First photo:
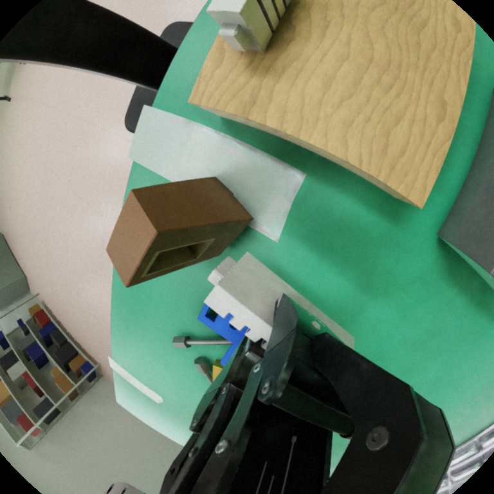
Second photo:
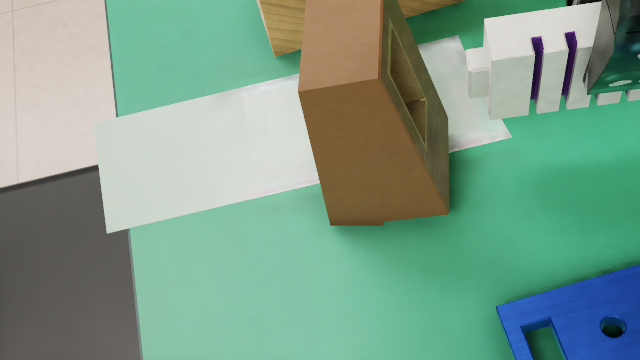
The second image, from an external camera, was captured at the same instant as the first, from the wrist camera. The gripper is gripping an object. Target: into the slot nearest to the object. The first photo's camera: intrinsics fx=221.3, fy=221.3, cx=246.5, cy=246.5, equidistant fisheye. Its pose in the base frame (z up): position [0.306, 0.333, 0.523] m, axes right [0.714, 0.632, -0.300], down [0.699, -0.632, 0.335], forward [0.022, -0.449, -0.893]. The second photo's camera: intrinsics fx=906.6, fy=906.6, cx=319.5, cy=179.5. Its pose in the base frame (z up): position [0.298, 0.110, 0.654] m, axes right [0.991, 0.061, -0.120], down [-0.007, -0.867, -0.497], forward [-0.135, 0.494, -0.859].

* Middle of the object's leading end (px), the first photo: (217, 267)
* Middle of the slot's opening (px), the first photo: (181, 256)
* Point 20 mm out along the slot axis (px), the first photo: (205, 289)
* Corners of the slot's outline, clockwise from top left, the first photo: (159, 252), (212, 239), (196, 258), (145, 275)
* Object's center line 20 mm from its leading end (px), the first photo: (250, 293)
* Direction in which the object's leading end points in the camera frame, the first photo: [-0.78, -0.63, 0.06]
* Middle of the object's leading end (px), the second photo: (466, 74)
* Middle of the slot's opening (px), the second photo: (409, 87)
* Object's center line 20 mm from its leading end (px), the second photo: (535, 64)
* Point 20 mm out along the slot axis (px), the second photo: (478, 76)
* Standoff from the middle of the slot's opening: 15.1 mm
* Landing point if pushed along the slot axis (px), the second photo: (416, 82)
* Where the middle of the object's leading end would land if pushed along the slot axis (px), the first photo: (199, 243)

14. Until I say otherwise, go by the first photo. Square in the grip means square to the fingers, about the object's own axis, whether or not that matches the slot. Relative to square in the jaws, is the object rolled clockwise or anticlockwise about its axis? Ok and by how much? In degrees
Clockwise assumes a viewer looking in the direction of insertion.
8° anticlockwise

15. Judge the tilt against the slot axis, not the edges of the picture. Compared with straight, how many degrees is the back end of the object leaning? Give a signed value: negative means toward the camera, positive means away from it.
+4°

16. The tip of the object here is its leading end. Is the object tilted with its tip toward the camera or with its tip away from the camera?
It's tilted 4° with its tip toward the camera.

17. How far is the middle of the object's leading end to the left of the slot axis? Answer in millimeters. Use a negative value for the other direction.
-11.3

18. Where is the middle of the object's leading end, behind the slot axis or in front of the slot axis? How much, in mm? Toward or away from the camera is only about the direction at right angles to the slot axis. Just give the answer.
1.6 mm behind

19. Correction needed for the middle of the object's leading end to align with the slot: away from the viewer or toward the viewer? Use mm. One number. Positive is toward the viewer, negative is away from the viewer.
1.6

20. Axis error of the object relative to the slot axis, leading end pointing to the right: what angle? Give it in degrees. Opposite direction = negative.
-13

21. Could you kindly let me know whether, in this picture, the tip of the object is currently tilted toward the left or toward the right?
The tip is tilted toward the left.

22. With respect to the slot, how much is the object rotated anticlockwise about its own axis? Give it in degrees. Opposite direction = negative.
5
